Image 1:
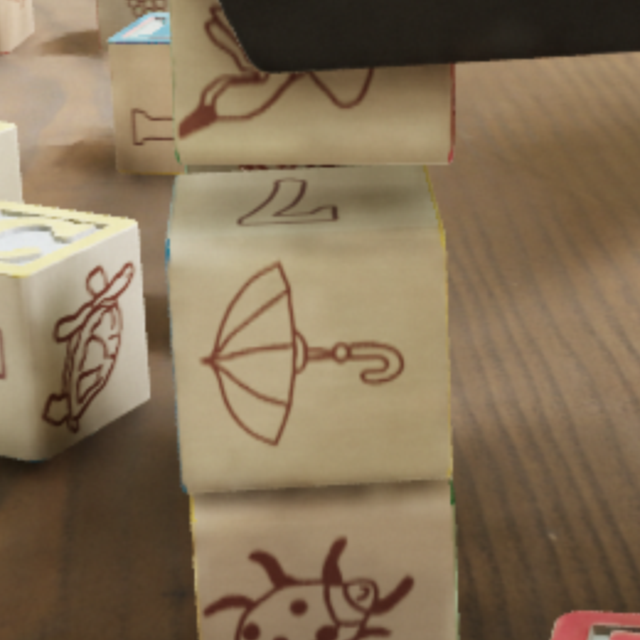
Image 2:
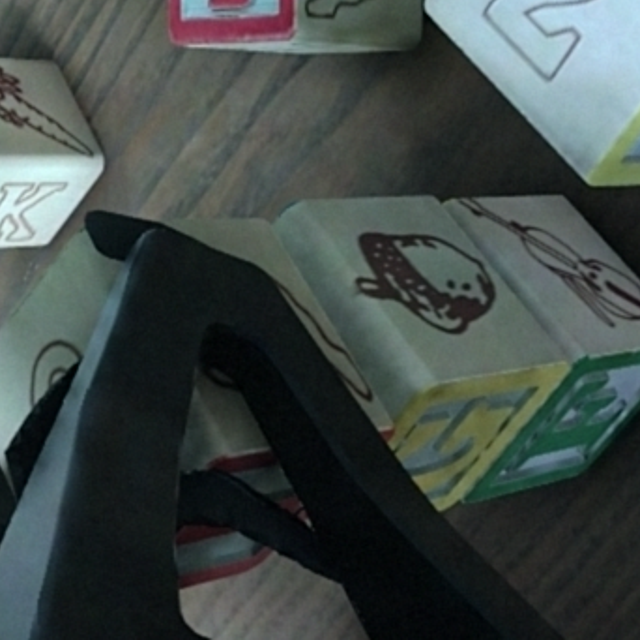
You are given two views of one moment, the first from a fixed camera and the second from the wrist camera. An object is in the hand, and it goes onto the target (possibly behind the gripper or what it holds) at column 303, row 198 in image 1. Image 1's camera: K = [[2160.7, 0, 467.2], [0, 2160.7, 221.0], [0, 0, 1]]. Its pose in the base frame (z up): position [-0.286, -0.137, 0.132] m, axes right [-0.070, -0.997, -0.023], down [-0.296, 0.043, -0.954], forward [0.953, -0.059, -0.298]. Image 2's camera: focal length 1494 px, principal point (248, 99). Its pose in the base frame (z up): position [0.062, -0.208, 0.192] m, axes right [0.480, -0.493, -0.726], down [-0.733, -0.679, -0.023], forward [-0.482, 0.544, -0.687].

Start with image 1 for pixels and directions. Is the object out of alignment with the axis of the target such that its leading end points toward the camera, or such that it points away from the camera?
toward
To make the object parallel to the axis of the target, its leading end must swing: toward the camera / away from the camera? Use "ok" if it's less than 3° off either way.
away
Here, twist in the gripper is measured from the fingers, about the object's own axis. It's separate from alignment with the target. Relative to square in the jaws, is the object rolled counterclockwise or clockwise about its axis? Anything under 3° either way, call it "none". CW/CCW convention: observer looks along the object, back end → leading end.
none
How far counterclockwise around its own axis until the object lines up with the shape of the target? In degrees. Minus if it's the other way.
5
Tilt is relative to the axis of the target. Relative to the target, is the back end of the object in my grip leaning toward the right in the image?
Yes
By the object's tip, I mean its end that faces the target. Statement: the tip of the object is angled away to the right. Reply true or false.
false
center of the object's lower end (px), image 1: (322, 141)
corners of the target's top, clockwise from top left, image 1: (173, 170), (427, 158), (446, 230), (162, 244)
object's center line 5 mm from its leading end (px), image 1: (322, 98)
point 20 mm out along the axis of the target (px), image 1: (294, 27)
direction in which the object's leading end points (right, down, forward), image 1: [0.00, 0.97, 0.24]
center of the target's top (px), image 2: (291, 373)
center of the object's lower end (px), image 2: (264, 393)
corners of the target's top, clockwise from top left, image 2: (284, 200), (424, 391), (299, 548), (179, 357)
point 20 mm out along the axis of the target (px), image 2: (168, 391)
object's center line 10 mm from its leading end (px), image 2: (206, 401)
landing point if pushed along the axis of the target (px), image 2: (303, 387)
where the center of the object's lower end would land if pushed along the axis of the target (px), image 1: (325, 197)
